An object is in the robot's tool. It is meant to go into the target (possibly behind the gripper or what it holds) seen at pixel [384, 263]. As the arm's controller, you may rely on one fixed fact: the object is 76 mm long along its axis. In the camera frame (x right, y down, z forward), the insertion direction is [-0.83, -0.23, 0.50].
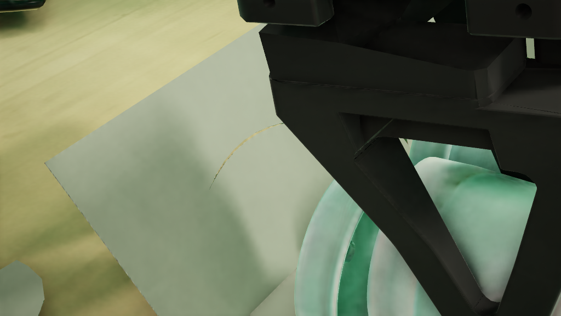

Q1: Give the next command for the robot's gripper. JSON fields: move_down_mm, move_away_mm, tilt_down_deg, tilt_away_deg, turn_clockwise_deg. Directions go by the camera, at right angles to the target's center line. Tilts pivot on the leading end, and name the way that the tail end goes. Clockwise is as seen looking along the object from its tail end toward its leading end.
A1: {"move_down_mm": 6.1, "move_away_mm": 3.1, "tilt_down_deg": 0, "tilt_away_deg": 0, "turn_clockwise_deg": 0}
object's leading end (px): [411, 247]
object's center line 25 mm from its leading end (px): [506, 276]
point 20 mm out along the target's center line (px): [456, 286]
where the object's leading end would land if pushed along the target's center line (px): [386, 239]
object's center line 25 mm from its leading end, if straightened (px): [506, 276]
